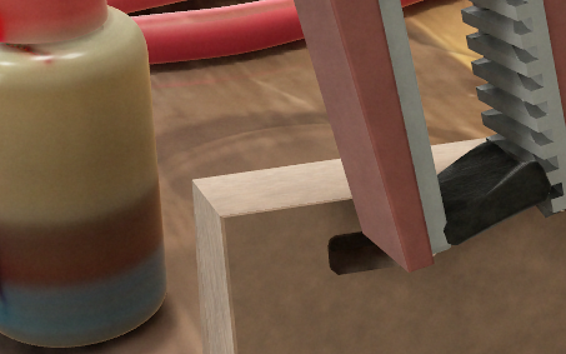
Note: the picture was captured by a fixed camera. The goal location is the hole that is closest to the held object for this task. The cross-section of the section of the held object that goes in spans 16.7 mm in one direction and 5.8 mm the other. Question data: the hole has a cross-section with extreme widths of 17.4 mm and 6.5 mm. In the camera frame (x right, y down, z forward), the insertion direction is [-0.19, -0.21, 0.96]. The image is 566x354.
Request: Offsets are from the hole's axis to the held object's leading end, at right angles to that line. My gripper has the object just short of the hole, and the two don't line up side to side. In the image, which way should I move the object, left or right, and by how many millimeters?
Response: Left, 6.9 mm
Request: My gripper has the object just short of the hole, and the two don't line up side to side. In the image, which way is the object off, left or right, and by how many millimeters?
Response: Right, 6.9 mm
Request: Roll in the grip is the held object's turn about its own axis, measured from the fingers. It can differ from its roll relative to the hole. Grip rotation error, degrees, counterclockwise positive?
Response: +11°
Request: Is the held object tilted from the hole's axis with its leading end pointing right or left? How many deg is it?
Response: right, 1°
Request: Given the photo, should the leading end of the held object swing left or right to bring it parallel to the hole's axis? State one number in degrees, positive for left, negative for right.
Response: 1
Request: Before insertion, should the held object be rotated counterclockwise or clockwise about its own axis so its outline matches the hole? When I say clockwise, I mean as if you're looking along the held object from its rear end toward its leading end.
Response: clockwise
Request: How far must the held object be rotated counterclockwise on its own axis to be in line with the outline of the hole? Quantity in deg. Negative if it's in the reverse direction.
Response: -20
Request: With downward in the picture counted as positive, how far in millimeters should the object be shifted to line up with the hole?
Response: +13.3 mm
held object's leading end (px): [449, 178]
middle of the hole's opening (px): [382, 248]
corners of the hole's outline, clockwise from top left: [326, 236], [434, 220], [437, 260], [330, 276]
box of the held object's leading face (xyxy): [401, 140, 496, 213]
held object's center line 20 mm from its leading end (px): [493, 207]
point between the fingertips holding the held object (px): [476, 213]
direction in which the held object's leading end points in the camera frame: [-0.17, -0.20, 0.97]
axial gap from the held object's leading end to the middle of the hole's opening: 10.8 mm
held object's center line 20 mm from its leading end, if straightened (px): [495, 209]
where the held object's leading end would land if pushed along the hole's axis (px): [427, 163]
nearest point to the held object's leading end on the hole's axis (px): [402, 267]
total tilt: 1°
